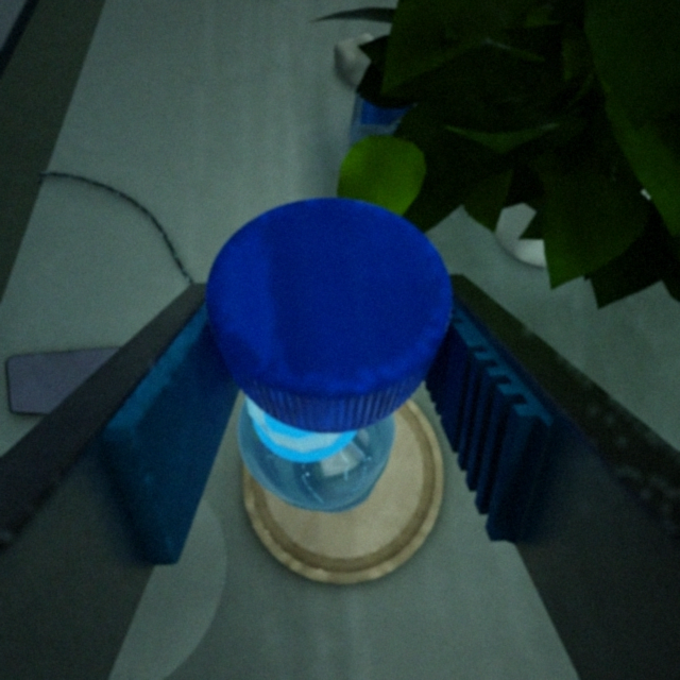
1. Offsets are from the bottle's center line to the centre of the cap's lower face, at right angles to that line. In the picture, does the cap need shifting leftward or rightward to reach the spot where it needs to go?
It needs shifting leftward.
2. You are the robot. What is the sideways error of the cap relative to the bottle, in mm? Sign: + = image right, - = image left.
+11 mm
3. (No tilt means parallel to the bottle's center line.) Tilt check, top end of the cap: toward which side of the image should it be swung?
Left
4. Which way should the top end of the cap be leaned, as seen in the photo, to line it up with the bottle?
Left
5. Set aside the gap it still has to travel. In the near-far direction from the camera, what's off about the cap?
It's too near the camera.
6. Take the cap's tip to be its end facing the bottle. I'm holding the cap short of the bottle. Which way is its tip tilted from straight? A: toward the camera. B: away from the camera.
A
